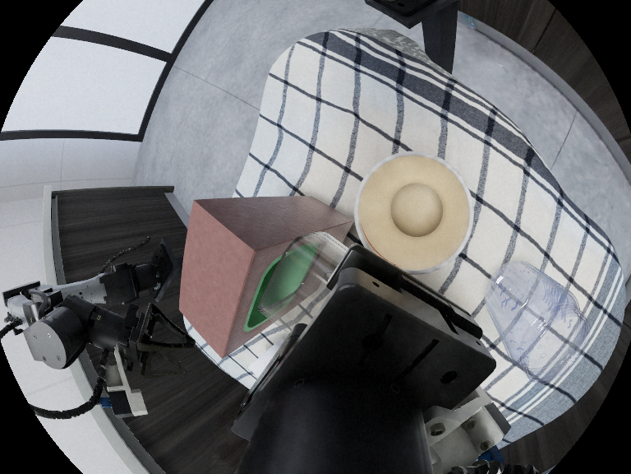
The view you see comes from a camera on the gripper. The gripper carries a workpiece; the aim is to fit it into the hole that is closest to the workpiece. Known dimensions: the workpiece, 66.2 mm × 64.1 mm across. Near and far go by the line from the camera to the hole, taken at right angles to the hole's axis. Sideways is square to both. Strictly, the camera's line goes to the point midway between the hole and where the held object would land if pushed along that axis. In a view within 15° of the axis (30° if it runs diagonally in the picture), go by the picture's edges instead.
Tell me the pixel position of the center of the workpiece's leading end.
(295, 270)
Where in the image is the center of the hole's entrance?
(283, 286)
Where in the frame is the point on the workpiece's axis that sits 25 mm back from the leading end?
(322, 290)
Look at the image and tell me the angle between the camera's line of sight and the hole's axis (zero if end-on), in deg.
72°
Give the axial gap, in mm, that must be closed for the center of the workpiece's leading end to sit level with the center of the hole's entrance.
3 mm
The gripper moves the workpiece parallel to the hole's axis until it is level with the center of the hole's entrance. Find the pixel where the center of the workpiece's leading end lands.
(291, 267)
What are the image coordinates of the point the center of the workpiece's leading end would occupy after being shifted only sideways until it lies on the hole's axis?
(286, 289)
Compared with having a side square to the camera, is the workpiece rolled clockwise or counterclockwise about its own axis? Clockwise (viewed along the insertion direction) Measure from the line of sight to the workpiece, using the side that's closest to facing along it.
counterclockwise
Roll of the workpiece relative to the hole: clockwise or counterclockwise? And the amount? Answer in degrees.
clockwise, 7°
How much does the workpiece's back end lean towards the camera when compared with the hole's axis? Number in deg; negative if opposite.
0
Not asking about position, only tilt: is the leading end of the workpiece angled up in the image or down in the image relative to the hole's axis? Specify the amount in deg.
up, 1°
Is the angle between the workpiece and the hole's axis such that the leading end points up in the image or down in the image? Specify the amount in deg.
up, 1°
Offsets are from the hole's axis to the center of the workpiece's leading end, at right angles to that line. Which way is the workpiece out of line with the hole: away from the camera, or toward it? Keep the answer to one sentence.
It is out of line toward the camera.
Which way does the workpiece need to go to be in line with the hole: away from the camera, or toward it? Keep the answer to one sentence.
It needs to go away from the camera.
